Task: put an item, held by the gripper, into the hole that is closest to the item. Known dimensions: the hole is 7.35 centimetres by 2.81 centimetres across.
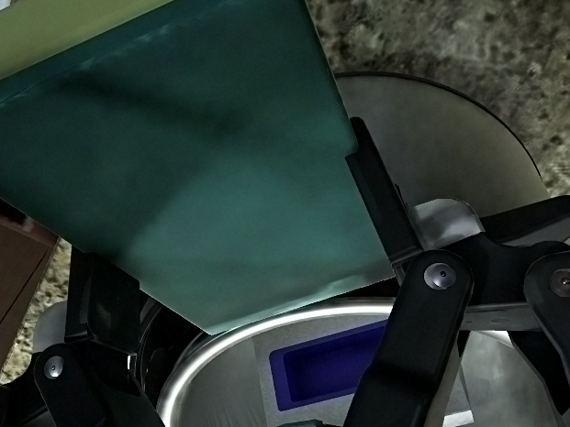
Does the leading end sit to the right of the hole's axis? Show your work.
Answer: Leading end at (296, 273), hole at (349, 361)
Gap along the axis ≈ 132.3 mm
Pushed straight in, it lands at (368, 358)
Its miss has a component of 18.6 px to the right
Scale that way ≈ 1.83 px/mm
Offset = 18.6 / 1.83 = 10.2 mm
Answer: yes

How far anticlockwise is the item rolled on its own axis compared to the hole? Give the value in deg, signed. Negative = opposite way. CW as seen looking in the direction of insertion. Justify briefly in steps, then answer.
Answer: Across its leading end, its midline runs from (204, 303) to (395, 240)
Matched to the hole, that would run from (204, 301) to (396, 243)
So it's rolled about 2° anticlockwise
Answer: 2

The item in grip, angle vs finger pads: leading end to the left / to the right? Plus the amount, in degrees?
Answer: left, 1°

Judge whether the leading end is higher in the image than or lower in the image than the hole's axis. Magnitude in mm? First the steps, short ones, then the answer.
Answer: Leading end at (296, 273), hole at (349, 361)
Gap along the axis ≈ 132.3 mm
Pushed straight in, it lands at (368, 358)
Its miss has a component of 1.6 px toward the top of the picture
Scale that way ≈ 1.83 px/mm
Offset = 1.6 / 1.83 = 0.9 mm
Answer: higher, 0.9 mm

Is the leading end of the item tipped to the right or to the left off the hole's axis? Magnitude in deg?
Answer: left, 1°

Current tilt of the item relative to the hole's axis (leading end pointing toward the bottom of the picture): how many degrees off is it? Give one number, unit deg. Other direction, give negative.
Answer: 0

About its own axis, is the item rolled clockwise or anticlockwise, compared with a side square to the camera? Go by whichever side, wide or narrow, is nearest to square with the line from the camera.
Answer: clockwise
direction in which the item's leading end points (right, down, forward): [0.34, 0.42, 0.84]
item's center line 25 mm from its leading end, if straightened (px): (273, 245)
